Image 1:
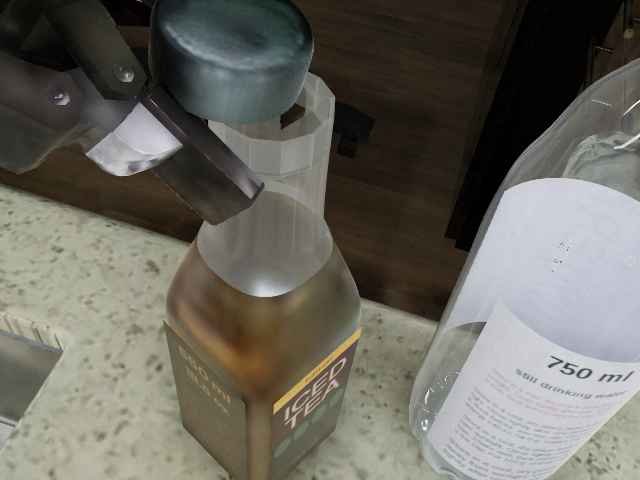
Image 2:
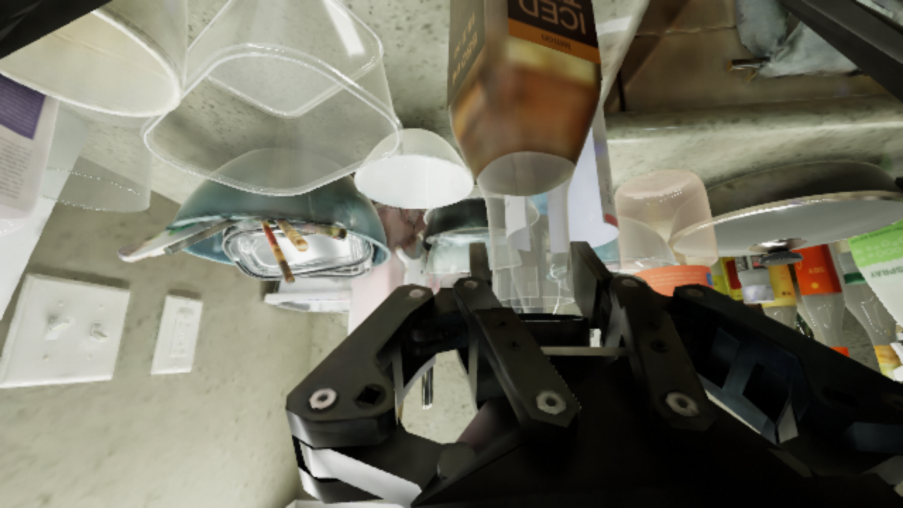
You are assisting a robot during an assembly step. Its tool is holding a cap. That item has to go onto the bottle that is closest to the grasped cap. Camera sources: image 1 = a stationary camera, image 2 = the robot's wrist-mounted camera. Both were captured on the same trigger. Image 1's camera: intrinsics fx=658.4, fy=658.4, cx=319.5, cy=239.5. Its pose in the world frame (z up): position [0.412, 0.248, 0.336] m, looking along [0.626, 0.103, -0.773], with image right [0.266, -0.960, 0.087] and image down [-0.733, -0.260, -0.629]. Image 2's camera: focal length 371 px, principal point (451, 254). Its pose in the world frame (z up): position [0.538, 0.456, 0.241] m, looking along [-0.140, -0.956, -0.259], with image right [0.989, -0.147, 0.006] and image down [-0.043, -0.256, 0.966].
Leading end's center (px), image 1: (226, 69)
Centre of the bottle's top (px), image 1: (272, 101)
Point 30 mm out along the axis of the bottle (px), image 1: (276, 2)
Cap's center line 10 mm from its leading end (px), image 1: (232, 39)
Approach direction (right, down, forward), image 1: [-0.09, 0.63, 0.77]
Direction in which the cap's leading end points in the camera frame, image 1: [-0.25, 0.55, 0.79]
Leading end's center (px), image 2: (535, 316)
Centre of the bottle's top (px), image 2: (533, 302)
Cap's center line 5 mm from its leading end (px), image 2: (535, 328)
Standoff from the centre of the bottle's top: 7.3 mm
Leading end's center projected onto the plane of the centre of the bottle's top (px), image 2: (534, 298)
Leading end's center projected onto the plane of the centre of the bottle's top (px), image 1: (227, 91)
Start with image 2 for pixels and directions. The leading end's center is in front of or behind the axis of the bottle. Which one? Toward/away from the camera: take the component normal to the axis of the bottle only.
In front
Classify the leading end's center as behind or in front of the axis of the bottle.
In front
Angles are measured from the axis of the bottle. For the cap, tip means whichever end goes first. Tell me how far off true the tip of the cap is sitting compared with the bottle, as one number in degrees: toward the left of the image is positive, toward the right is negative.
-2°
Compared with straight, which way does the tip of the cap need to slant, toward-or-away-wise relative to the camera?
Away from the camera
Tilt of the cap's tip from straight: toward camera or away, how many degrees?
Toward, 10°
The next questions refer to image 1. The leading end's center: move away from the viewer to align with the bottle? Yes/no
No
